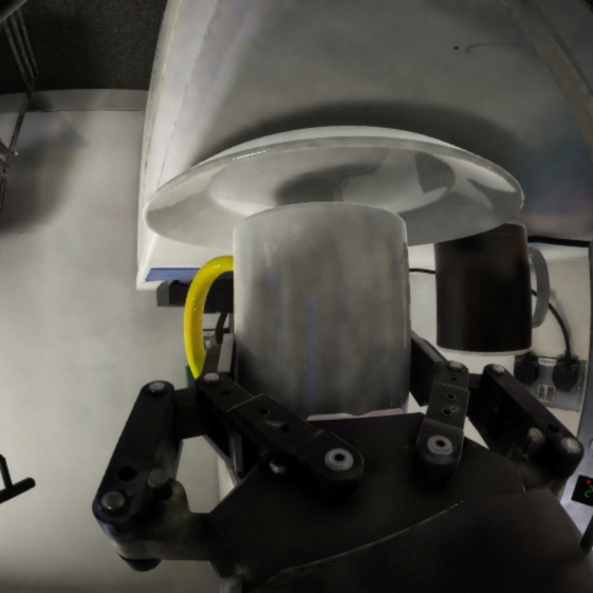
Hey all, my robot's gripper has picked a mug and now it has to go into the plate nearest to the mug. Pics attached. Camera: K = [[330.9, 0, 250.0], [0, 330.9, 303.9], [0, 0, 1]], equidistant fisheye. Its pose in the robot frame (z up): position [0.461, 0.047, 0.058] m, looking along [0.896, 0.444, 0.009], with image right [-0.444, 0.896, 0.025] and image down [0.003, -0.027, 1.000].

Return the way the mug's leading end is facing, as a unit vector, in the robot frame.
[0.02, 0.02, -1.00]
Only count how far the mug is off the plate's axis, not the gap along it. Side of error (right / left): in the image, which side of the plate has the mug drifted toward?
Left
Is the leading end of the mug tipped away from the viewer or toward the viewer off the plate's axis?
away
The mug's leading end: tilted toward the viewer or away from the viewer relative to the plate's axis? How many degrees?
away, 2°
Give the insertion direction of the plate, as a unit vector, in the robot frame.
[0.00, 0.00, -1.00]
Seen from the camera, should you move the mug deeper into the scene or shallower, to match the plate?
Deeper
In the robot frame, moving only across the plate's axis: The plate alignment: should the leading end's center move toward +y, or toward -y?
+y
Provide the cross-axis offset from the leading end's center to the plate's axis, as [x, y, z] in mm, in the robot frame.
[6.8, 15.7, 0.0]
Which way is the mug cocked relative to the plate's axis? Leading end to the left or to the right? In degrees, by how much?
0°
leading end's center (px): (319, 227)
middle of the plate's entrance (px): (334, 226)
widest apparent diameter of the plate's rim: 368 px
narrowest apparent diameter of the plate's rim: 103 px
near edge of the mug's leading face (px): (314, 200)
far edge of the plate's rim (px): (333, 251)
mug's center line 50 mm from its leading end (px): (322, 334)
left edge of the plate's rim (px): (170, 238)
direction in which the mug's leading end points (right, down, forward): [-0.02, -1.00, 0.02]
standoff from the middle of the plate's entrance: 4 mm
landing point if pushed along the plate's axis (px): (318, 219)
